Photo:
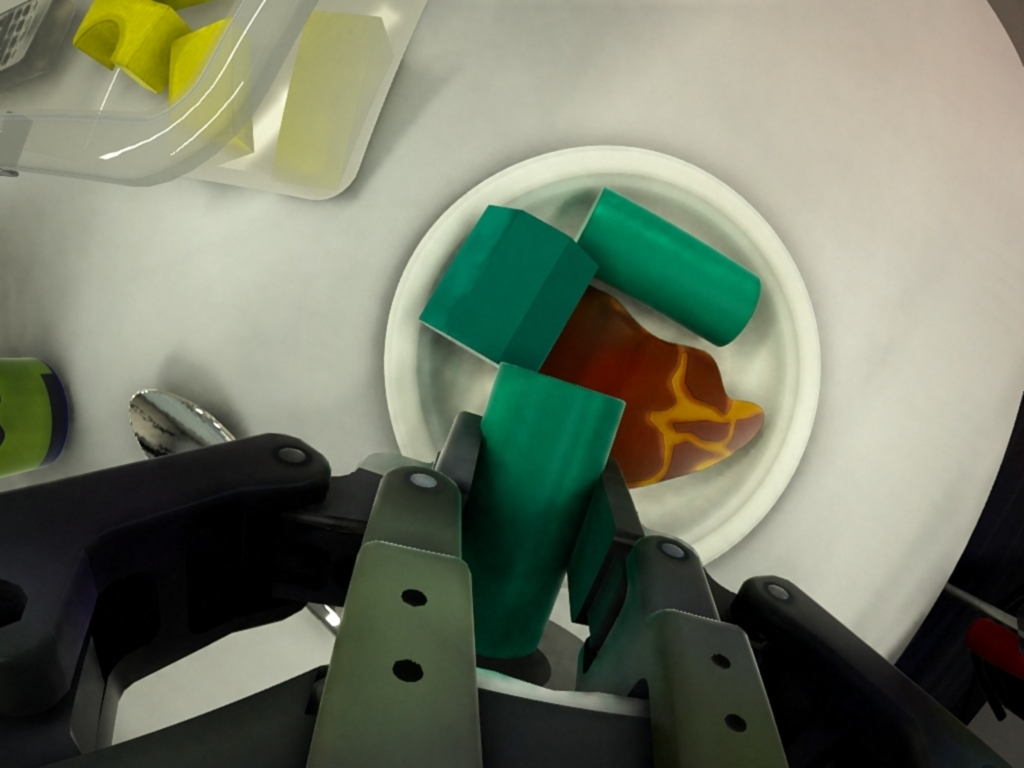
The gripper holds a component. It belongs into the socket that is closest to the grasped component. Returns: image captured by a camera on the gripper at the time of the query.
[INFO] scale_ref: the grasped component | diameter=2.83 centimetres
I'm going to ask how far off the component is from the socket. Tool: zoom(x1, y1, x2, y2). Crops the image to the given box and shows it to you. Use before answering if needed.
zoom(280, 328, 720, 768)
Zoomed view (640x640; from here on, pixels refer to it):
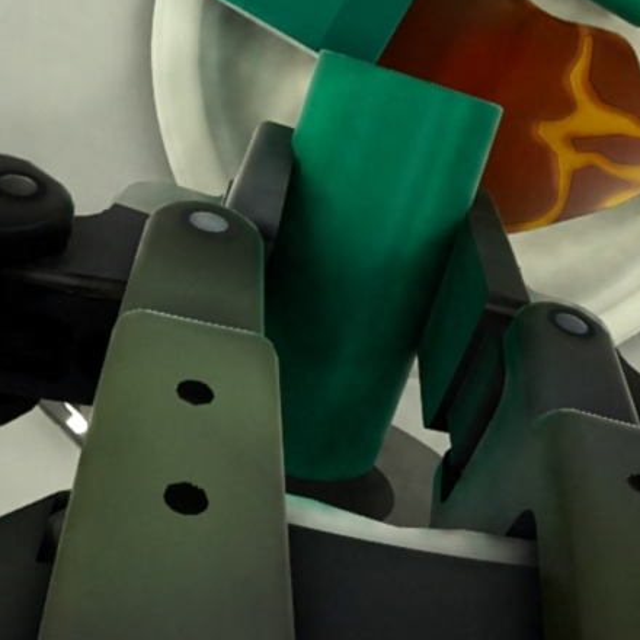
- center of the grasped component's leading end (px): x=292, y=432
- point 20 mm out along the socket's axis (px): x=342, y=372
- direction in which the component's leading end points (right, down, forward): [-0.31, 0.95, 0.03]
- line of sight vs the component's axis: 62°
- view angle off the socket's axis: 60°
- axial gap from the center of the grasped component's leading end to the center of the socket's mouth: 8 mm
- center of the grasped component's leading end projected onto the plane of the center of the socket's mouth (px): x=278, y=471
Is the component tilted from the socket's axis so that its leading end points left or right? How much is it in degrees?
0°
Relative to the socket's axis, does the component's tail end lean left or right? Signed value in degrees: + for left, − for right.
0
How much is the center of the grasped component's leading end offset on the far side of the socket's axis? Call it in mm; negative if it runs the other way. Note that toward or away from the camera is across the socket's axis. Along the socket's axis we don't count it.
-2
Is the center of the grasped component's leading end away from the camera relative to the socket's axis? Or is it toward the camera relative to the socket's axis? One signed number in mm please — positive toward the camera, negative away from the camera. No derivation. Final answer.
2
